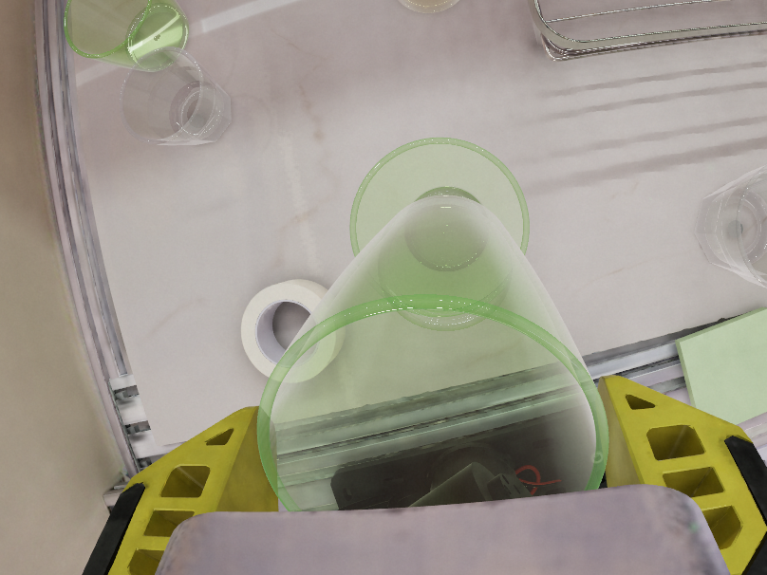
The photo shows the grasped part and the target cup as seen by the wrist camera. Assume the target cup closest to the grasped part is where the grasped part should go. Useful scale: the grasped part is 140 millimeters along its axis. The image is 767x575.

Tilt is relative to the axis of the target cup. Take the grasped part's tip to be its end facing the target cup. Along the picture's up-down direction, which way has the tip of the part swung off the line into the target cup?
Upward
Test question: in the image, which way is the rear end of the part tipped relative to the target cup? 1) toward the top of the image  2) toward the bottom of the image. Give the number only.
2
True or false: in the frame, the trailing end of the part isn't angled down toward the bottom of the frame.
False
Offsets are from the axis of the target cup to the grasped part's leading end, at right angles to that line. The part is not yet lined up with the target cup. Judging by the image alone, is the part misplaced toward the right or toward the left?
Toward the right
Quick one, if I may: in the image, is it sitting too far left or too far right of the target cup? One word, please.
right
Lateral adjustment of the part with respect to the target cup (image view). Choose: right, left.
Left
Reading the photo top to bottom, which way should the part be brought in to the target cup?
Toward the top
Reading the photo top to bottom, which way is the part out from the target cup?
Toward the bottom
